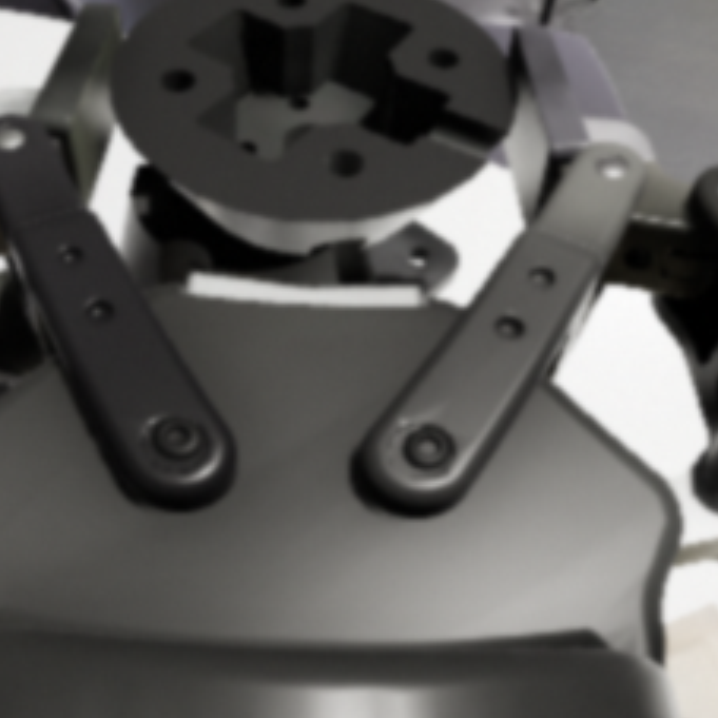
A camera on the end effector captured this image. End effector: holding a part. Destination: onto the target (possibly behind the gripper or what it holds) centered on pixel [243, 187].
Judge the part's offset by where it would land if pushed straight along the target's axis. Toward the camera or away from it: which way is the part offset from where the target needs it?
Toward

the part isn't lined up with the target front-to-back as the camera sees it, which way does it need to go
back, away from the camera

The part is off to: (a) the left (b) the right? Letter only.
b

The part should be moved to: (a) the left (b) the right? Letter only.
a
